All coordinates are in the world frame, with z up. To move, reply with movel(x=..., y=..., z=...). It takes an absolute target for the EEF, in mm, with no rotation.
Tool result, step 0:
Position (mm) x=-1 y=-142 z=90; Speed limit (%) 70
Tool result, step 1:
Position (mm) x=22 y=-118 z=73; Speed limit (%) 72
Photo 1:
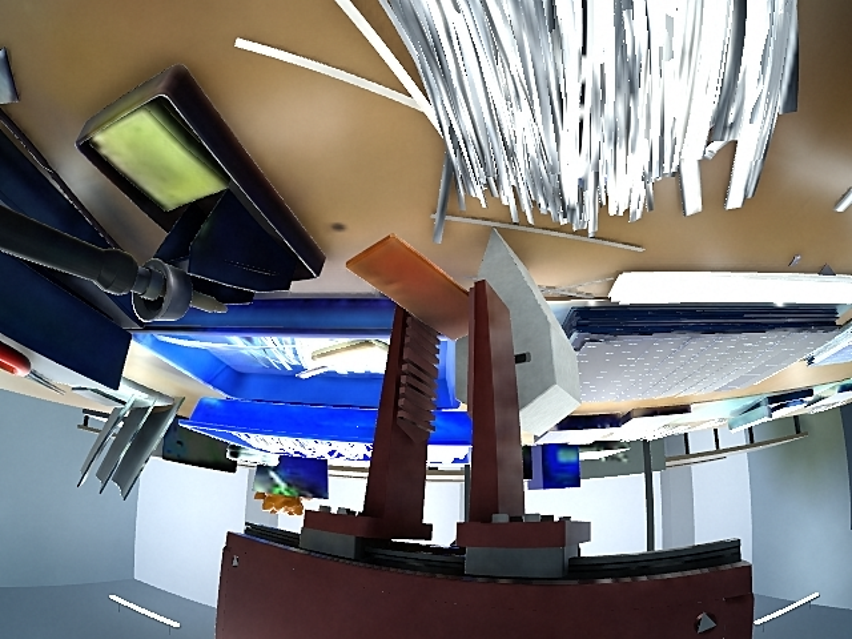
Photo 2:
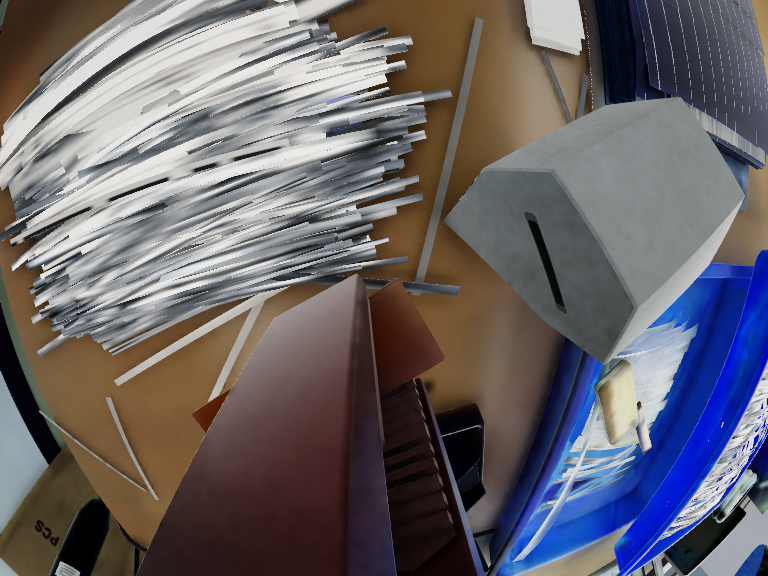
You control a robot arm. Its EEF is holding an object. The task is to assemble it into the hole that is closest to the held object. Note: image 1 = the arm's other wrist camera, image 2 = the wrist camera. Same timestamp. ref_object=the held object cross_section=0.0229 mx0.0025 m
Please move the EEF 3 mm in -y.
movel(x=22, y=-121, z=73)

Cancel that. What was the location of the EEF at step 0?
x=-1 y=-142 z=90
